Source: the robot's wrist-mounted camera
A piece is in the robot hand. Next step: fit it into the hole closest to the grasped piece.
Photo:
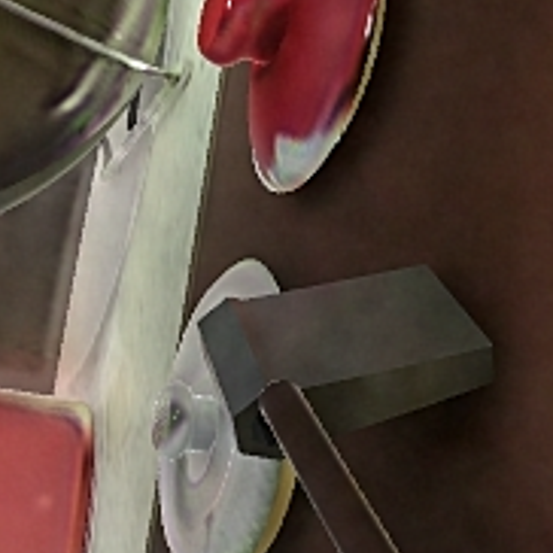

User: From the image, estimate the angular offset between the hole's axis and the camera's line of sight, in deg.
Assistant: 38.0 degrees

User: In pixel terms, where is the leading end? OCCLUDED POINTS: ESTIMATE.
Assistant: (275, 390)

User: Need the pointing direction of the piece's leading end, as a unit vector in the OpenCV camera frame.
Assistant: [-0.30, -0.31, 0.90]

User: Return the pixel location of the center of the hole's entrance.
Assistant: (275, 425)

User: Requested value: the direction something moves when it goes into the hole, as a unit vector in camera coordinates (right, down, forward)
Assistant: [-0.25, -0.32, 0.92]

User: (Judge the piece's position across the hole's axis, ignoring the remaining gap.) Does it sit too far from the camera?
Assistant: No.

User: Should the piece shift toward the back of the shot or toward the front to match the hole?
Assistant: Toward the back

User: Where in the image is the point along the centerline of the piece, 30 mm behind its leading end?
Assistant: (345, 514)

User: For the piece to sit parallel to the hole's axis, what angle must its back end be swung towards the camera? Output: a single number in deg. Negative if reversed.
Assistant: +1.1

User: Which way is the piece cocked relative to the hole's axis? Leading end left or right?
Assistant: Left

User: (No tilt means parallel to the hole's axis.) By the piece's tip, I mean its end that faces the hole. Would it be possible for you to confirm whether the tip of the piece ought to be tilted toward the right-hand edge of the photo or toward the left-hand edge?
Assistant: It ought to be tilted toward the right-hand edge.

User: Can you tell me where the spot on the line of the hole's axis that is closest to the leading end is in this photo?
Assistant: (277, 431)

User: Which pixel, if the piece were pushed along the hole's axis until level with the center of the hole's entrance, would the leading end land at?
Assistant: (272, 385)
